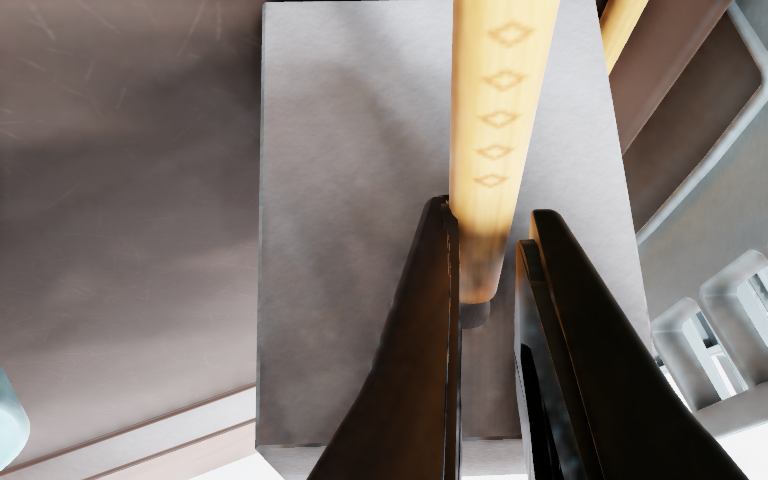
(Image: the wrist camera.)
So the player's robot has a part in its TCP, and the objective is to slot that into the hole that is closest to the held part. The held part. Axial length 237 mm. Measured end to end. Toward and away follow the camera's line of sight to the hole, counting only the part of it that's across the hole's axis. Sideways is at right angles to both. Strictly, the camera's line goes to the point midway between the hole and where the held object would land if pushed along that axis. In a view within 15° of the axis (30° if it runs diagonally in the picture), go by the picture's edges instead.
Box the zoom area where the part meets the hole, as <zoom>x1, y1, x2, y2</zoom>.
<zoom>370, 200, 520, 350</zoom>
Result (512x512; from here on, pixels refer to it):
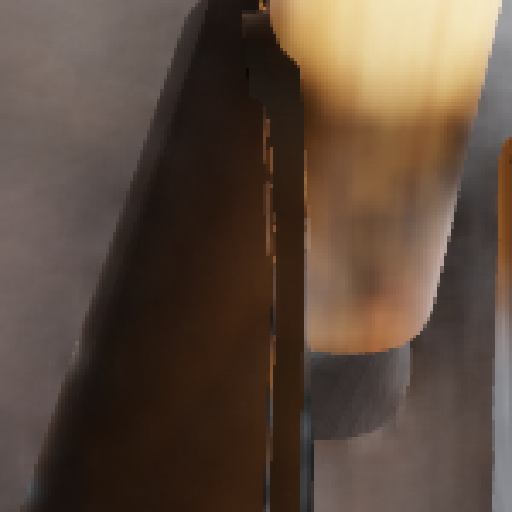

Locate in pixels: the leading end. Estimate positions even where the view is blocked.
x=348, y=284

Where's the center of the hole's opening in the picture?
x=316, y=348

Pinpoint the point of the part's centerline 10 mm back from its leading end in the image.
x=358, y=198

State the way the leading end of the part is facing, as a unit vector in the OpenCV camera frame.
[0.06, 0.39, 0.92]

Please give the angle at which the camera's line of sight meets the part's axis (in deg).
20

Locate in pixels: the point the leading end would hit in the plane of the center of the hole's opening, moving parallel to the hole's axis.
x=339, y=304

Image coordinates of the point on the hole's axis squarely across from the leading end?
x=324, y=329

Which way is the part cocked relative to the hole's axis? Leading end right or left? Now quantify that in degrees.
5° right

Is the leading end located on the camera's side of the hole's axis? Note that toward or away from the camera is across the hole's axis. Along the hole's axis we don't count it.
No

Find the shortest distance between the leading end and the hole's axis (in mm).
2
